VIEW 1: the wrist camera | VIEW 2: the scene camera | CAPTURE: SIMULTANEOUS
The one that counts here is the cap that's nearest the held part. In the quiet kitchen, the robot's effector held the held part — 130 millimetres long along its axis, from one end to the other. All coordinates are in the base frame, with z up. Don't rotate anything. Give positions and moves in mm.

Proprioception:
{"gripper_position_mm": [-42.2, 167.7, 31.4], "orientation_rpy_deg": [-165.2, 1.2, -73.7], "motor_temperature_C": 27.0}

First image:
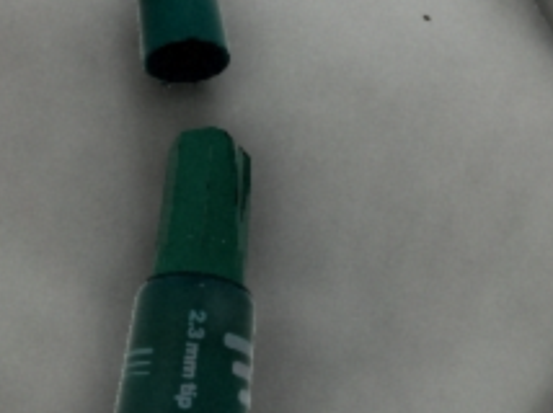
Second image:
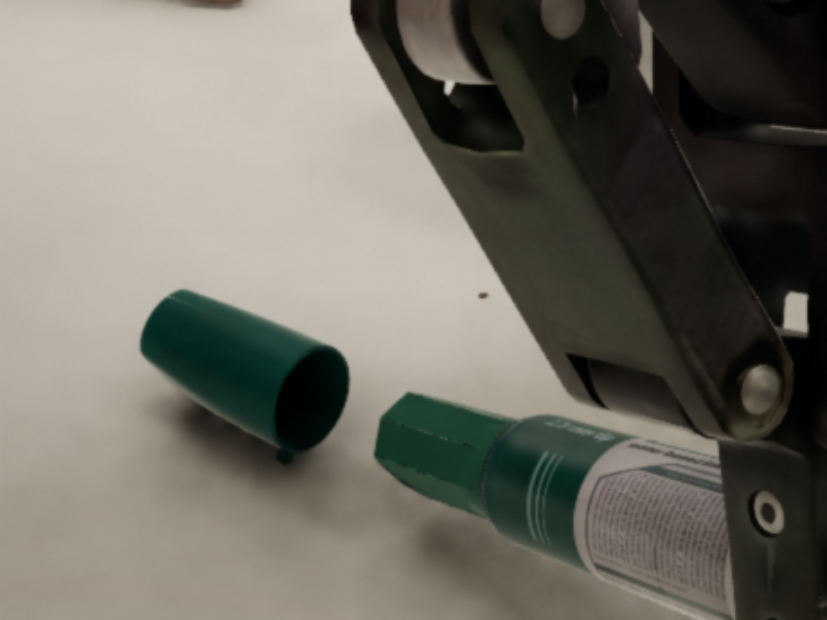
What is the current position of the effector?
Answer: [-42.2, 167.7, 31.4]
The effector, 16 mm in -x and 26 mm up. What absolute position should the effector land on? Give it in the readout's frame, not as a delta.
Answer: [-58.2, 167.7, 57.4]
